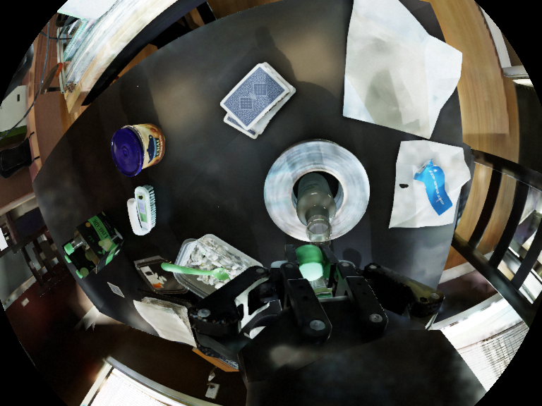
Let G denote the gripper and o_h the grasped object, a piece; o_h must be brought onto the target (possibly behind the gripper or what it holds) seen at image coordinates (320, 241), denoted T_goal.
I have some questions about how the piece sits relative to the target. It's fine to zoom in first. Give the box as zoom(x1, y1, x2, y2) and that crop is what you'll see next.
zoom(270, 200, 370, 300)
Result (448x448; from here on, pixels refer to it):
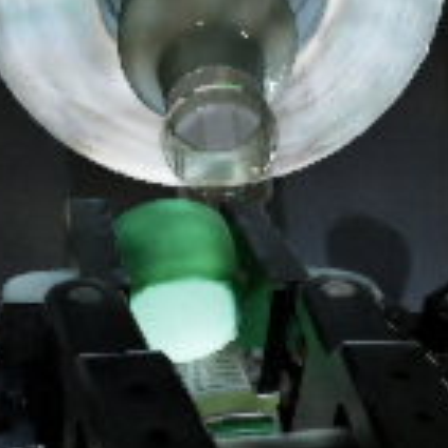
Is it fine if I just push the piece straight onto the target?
No. Swing the piece's tail end 8 degrees to the left and 8 degrees toward the viewer, pivoting on its leading end. Shift the piece 12 mm to the right and 4 mm toward the viewer. Then guide it straight on.
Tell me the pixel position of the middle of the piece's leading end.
[164, 248]
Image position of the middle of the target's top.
[224, 184]
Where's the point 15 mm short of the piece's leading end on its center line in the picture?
[175, 307]
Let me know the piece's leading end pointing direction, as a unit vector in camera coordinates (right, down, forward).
[0.01, -0.48, 0.88]
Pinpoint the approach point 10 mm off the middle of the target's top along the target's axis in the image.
[227, 213]
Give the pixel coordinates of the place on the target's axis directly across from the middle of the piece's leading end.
[229, 229]
